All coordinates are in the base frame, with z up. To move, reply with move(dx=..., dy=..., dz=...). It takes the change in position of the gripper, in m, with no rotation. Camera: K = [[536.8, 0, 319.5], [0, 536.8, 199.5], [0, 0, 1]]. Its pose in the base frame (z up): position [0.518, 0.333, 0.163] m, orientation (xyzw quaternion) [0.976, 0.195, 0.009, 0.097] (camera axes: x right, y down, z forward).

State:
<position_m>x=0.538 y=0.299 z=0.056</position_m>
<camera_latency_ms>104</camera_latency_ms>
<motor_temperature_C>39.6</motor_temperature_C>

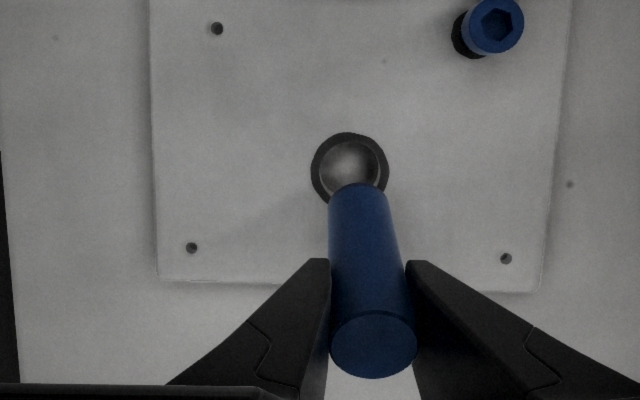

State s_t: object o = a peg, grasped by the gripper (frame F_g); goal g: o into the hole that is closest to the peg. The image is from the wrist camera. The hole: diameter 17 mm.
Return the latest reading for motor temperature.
39.6 C

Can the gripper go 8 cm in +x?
move(dx=0.080, dy=0.000, dz=0.000)

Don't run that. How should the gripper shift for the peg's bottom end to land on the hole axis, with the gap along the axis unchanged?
move(dx=-0.005, dy=0.006, dz=0.000)
